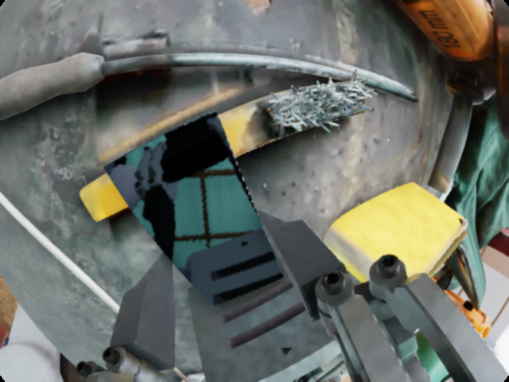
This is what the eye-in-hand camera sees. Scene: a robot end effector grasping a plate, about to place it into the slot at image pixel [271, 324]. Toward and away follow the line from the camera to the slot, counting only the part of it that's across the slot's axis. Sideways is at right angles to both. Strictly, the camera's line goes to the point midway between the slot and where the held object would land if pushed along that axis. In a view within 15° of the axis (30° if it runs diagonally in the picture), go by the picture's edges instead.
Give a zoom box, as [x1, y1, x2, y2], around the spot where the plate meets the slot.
[130, 102, 410, 382]
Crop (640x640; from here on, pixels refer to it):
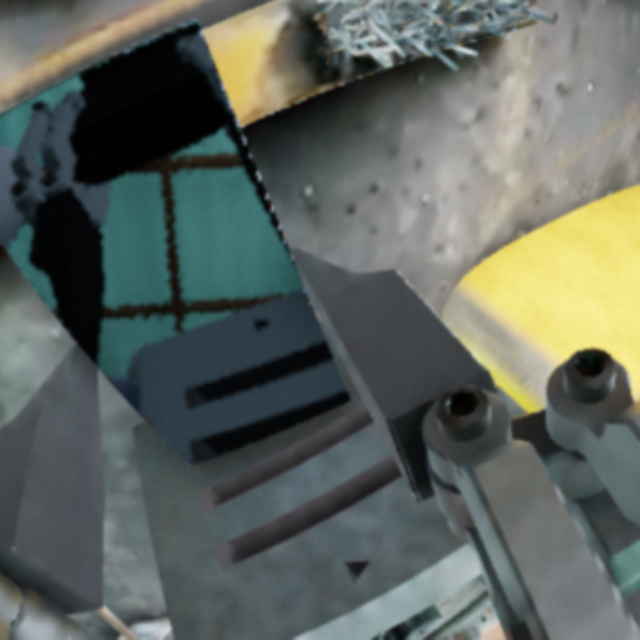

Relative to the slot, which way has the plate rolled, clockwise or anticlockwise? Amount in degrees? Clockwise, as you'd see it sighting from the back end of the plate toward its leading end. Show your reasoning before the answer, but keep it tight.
Across its leading end, its midline runs from (191, 462) to (348, 398)
Matched to the slot, that would run from (192, 470) to (345, 391)
So it's rolled about 6° clockwise
Answer: 6° clockwise

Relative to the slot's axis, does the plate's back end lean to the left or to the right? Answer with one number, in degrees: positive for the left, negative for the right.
0

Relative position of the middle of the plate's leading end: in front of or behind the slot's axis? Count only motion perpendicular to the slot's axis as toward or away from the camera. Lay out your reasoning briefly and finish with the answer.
Leading end at (268, 433), slot at (322, 508)
Gap along the axis ≈ 6.0 mm
Pushed straight in, it lands at (276, 443)
Its miss has a component of 79.1 px away from the viewer
Scale that way ≈ 2.82 px/mm
Offset = 79.1 / 2.82 = 28.0 mm
Answer: behind

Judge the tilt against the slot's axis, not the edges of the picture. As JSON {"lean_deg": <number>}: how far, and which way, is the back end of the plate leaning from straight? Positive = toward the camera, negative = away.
{"lean_deg": 6}

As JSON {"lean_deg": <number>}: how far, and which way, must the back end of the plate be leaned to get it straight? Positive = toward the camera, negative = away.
{"lean_deg": -6}
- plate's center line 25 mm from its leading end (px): (236, 386)
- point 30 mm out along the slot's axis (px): (280, 452)
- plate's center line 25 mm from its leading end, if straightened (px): (231, 380)
